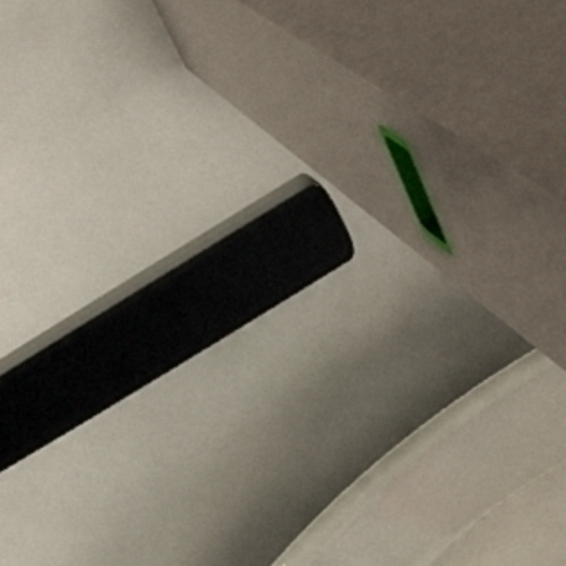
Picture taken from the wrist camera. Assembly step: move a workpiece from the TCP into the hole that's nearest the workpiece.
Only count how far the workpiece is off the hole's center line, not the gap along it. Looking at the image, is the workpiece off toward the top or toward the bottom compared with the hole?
It's off toward the top of the image.
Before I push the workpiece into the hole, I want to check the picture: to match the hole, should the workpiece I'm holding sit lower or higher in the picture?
lower
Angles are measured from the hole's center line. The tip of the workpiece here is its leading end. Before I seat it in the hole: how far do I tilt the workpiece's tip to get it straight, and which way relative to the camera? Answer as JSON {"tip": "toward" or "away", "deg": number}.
{"tip": "away", "deg": 2}
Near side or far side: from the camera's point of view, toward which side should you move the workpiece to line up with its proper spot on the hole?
Near side
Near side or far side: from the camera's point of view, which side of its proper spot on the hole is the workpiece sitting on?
Far side
